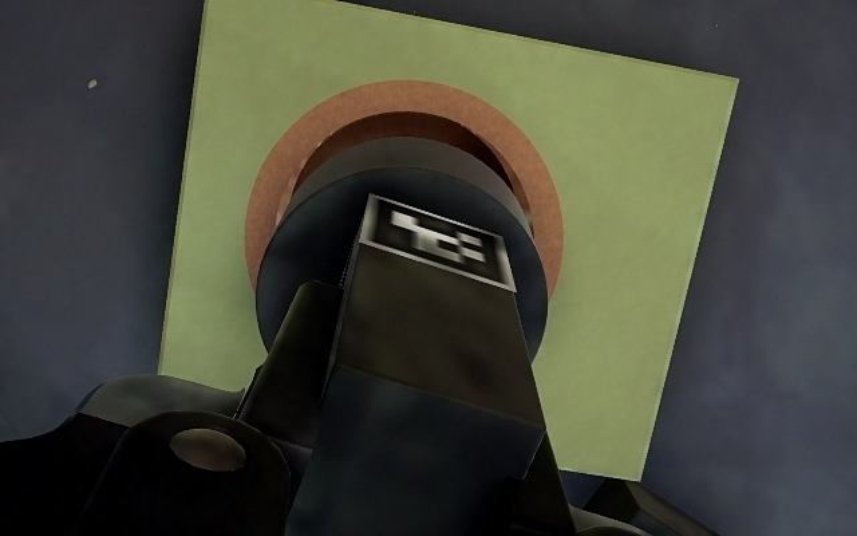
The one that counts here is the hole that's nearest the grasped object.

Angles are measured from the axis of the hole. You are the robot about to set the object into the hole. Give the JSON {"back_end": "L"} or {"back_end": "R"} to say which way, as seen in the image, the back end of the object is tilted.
{"back_end": "L"}
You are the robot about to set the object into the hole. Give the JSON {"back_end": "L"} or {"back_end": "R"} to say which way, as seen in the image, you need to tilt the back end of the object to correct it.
{"back_end": "R"}
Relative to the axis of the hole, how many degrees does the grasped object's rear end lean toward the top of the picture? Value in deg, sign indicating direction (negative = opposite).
-10
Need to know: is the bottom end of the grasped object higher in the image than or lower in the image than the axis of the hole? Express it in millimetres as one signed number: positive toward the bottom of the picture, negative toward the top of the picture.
2.0
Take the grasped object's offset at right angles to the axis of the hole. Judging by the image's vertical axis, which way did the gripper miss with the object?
Down
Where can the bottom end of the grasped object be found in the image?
(404, 263)
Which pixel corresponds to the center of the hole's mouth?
(404, 243)
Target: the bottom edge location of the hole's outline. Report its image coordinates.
(405, 368)
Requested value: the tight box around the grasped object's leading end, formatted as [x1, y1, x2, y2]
[276, 136, 532, 375]
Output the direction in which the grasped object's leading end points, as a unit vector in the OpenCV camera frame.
[0.00, -0.37, 0.93]
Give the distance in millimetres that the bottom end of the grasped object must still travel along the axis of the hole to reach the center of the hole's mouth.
Hard to tell when looking along the axis: probably 0 to 10 mm. A side view would help.
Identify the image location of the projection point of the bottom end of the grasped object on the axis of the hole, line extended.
(405, 251)
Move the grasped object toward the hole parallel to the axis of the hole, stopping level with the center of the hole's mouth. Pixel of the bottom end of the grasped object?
(404, 254)
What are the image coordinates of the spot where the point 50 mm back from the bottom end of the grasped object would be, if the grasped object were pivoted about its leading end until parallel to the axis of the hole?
(411, 354)
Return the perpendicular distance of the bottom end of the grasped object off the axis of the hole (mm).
2.0 mm
